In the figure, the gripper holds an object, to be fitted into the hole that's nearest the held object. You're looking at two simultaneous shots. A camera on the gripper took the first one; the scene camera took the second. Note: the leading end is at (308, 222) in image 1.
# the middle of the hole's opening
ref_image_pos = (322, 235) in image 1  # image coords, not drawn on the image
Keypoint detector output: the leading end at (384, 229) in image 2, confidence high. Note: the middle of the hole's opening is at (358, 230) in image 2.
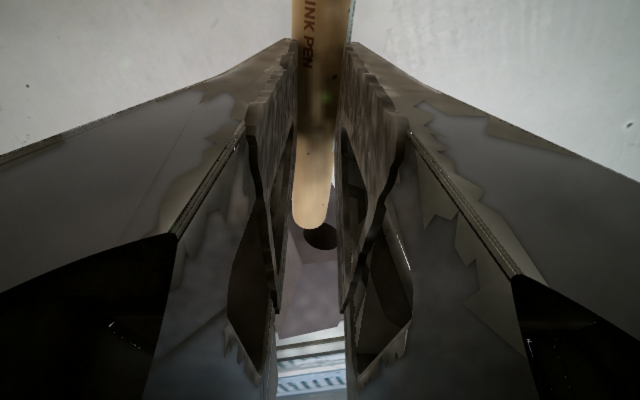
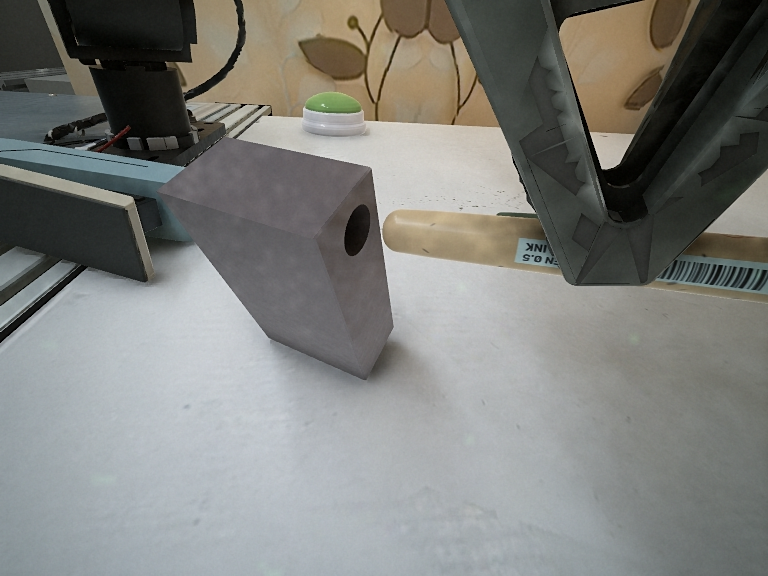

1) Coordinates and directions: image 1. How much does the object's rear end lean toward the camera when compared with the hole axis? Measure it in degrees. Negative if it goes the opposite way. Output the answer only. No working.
6.6
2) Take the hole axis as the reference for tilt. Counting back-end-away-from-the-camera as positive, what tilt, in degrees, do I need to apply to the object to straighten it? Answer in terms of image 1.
6.6 degrees
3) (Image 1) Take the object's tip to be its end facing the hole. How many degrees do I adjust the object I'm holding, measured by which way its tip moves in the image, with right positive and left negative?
-7.9°
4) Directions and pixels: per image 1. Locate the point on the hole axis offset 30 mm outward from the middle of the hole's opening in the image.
(347, 159)
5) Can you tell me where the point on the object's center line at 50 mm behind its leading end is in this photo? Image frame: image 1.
(319, 67)
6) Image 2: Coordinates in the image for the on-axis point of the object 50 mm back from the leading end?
(613, 254)
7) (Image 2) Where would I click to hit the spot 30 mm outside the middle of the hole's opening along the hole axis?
(483, 266)
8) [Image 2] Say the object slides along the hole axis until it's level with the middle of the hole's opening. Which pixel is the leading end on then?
(368, 225)
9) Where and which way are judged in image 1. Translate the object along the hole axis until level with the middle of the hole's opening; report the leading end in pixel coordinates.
(306, 231)
